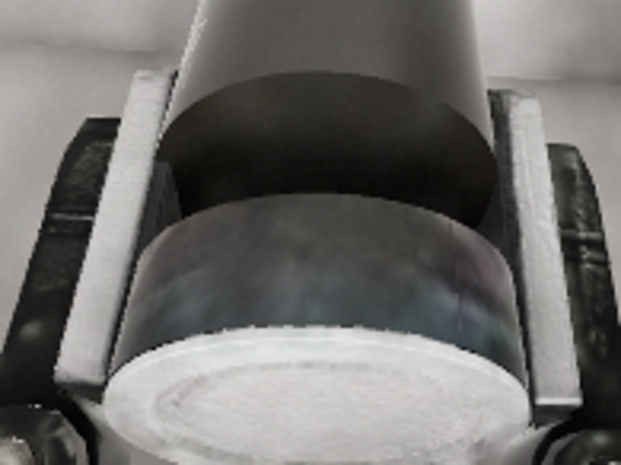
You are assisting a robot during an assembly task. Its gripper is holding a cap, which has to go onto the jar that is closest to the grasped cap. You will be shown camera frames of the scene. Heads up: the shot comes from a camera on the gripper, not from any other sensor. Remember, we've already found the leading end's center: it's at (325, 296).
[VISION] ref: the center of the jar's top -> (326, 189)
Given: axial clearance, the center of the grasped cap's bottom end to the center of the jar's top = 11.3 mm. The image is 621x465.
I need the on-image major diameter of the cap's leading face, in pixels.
376 px

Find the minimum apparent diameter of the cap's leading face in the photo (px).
173 px

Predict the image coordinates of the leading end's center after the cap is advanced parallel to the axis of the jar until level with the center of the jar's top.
(331, 206)

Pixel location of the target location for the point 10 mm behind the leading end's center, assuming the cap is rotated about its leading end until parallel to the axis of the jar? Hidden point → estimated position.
(319, 394)

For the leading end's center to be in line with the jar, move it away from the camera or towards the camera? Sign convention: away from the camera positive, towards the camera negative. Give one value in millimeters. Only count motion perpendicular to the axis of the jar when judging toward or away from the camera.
-3.4

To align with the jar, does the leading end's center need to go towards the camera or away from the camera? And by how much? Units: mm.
towards, 3.4 mm

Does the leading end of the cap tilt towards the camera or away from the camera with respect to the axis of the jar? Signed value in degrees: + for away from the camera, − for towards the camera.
-1

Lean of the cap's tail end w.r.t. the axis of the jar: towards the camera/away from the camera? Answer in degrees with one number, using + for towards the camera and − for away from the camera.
-1

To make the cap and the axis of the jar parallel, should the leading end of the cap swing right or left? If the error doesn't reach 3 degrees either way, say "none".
none
